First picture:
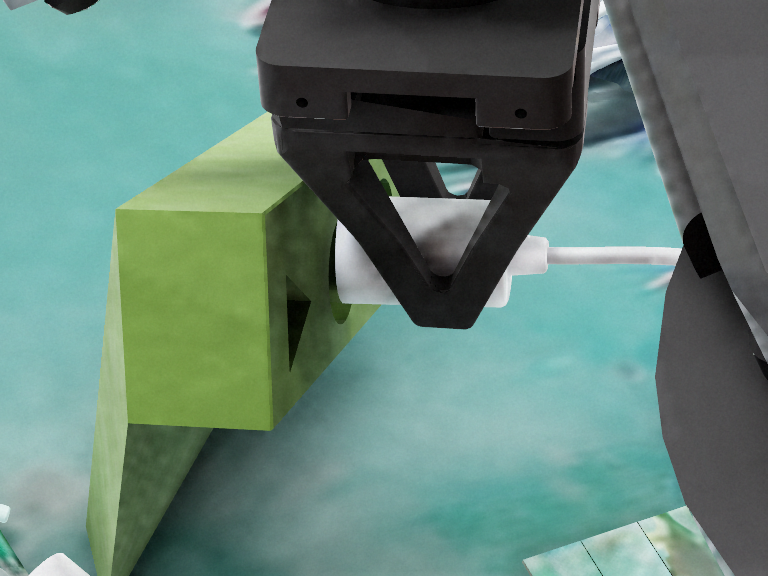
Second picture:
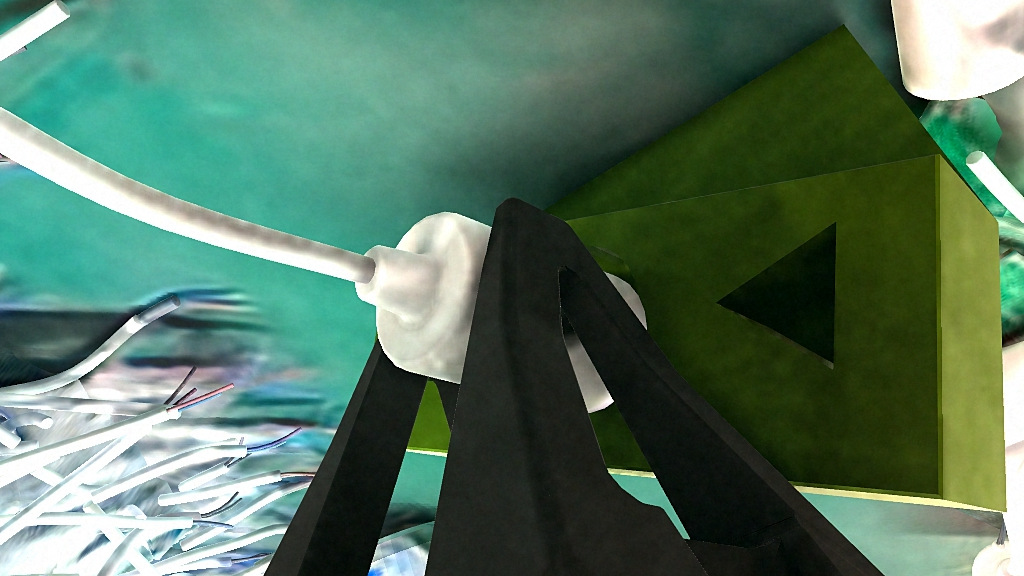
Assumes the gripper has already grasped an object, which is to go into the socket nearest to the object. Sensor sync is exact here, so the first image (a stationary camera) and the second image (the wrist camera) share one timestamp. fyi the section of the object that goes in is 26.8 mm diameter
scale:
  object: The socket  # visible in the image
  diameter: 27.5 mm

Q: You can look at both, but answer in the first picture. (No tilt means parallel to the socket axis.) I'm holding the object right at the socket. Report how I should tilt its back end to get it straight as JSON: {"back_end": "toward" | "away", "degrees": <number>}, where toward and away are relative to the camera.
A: {"back_end": "toward", "degrees": 5}

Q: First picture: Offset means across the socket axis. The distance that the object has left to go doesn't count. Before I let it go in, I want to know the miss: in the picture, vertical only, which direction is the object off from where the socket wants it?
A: Up

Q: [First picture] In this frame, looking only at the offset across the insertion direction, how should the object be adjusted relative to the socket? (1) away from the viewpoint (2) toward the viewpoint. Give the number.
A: 1

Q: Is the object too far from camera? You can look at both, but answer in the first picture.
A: No
